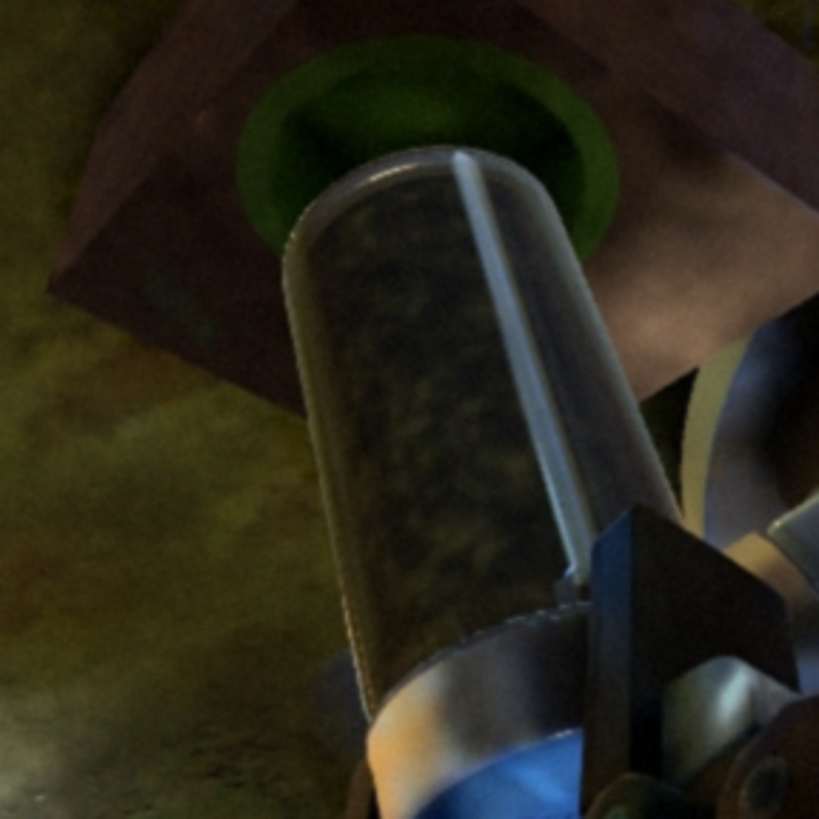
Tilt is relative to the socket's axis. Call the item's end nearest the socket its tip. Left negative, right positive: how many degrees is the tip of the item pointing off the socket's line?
-15°
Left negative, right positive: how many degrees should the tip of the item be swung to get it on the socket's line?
15°
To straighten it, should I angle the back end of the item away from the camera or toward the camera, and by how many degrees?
Away from the camera, 4 degrees
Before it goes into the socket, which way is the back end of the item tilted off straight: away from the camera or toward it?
The back end is tilted 4° toward the camera.
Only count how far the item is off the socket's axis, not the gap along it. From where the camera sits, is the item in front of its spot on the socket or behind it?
behind
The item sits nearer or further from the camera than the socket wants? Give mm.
Further, 6 mm.
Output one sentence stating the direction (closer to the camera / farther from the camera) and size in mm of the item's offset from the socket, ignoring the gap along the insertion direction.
The item is 6 mm farther from the camera.
